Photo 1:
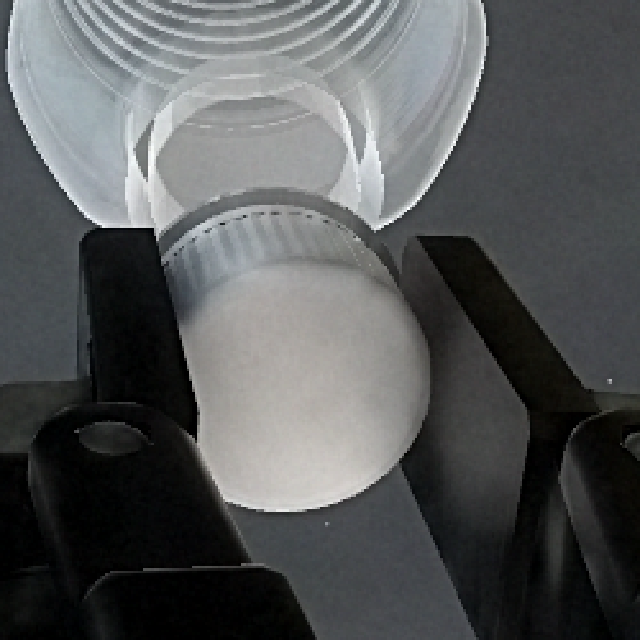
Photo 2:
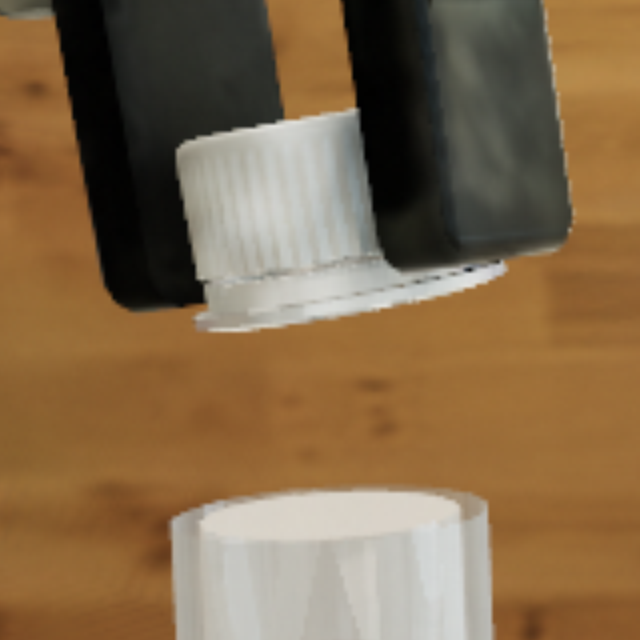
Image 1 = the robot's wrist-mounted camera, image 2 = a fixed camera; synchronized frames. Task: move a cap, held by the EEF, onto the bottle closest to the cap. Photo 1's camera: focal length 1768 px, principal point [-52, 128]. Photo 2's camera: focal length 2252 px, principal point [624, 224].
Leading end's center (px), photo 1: [261, 315]
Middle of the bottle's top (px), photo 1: [253, 192]
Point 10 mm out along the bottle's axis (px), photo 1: [257, 232]
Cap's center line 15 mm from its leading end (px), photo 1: [289, 385]
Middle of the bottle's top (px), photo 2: [330, 513]
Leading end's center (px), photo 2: [352, 304]
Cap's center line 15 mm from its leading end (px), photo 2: [321, 135]
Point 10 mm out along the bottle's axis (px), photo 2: [325, 397]
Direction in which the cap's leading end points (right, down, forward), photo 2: [0.17, 0.98, 0.05]
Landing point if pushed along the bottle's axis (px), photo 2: [361, 502]
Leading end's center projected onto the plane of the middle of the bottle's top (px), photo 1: [255, 239]
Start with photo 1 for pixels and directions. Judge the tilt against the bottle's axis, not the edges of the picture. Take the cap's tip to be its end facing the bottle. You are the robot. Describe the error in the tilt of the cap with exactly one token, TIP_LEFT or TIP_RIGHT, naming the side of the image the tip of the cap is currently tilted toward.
TIP_LEFT
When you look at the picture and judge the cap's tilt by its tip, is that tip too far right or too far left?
The tip is too far left.
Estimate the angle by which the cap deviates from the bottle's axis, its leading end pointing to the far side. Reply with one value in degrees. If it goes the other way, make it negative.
+3
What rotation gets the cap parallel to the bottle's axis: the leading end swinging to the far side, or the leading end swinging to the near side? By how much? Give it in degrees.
Near side, 3°
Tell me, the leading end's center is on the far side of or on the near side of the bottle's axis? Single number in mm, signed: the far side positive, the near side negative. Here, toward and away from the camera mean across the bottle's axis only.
+5.4
